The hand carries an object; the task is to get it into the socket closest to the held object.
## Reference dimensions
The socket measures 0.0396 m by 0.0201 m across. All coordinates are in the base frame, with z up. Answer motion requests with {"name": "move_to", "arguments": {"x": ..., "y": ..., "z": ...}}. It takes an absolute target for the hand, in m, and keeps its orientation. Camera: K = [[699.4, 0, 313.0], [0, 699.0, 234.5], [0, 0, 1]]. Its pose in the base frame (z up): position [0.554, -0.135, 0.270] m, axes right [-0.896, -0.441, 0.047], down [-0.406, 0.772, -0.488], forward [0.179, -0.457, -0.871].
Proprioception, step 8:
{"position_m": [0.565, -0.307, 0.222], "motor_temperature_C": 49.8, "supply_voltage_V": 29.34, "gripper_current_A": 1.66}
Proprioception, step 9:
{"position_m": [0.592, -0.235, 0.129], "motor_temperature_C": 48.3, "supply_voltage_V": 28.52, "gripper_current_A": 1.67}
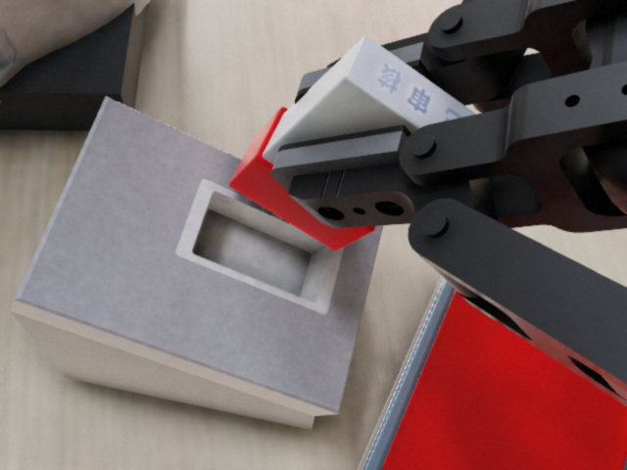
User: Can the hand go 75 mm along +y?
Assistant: {"name": "move_to", "arguments": {"x": 0.592, "y": -0.160, "z": 0.129}}

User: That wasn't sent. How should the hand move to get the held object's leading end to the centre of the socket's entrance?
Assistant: {"name": "move_to", "arguments": {"x": 0.593, "y": -0.217, "z": 0.125}}

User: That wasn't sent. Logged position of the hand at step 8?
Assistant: [0.565, -0.307, 0.222]
